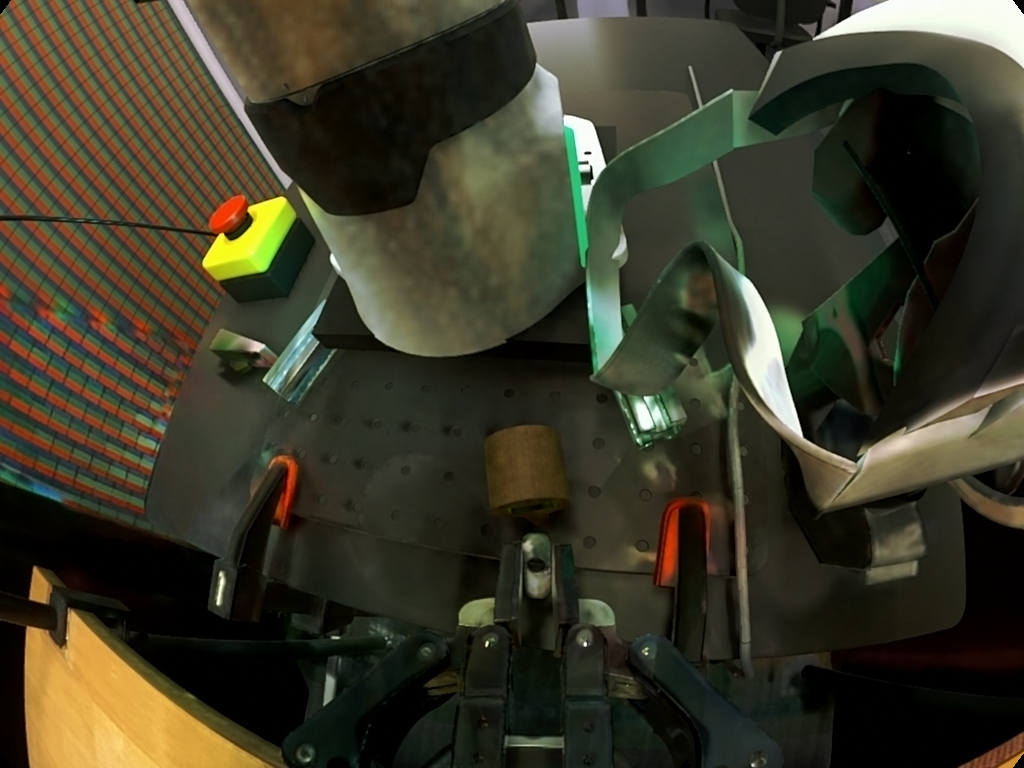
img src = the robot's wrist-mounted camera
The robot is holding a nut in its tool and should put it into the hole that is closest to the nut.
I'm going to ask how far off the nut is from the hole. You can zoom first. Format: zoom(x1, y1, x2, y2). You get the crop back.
zoom(460, 450, 630, 620)
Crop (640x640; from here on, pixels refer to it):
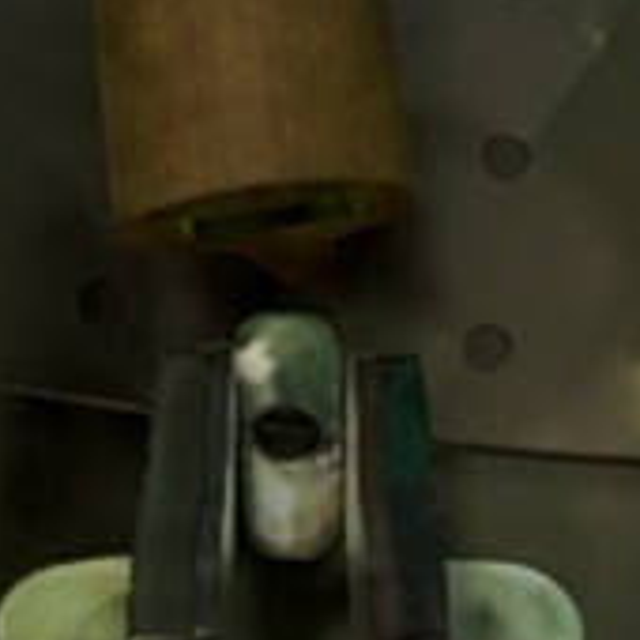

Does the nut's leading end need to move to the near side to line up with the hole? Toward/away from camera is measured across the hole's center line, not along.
yes

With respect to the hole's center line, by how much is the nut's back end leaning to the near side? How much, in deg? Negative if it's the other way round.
-2

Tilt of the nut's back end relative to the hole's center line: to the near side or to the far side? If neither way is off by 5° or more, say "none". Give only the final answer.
none

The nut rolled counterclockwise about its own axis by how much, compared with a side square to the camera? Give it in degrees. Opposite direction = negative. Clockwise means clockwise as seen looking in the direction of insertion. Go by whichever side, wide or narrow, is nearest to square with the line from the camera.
-2

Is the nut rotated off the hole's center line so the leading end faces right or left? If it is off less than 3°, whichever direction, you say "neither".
right
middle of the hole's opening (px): [268, 219]
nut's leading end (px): [284, 314]
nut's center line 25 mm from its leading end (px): [290, 549]
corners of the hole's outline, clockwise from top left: [176, 221], [347, 195], [356, 216], [194, 240]
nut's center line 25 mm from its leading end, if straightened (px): [314, 547]
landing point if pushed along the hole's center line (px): [273, 226]
